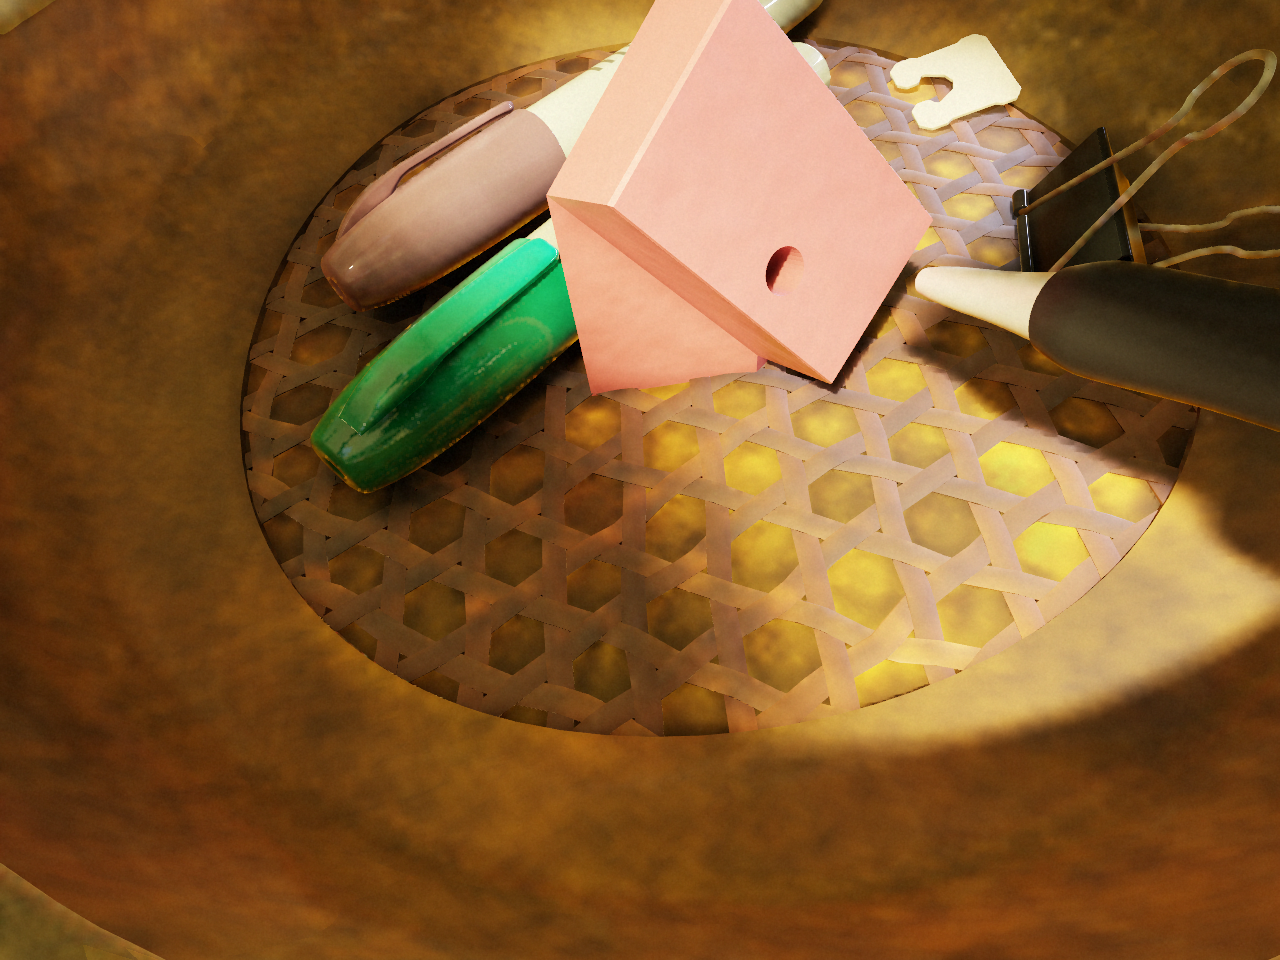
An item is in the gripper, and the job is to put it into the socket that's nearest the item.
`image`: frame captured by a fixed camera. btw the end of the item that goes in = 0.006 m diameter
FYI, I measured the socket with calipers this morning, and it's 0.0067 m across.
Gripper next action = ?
Move the item 2.4 mm toward the bottom of the picture and 3.9 mm to the near side. Then slide it straight in.

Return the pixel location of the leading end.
(922, 280)

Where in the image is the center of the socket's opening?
(785, 271)

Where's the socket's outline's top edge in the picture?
(791, 246)

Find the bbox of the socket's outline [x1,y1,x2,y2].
[765, 246, 804, 296]

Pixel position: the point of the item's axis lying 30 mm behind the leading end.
(1196, 341)

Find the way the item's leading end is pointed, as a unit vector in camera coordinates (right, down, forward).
[-0.46, -0.39, 0.80]

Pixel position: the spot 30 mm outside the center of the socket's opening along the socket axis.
(969, 313)

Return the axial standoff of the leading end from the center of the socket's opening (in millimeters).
19.7 mm

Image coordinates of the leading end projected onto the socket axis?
(894, 296)
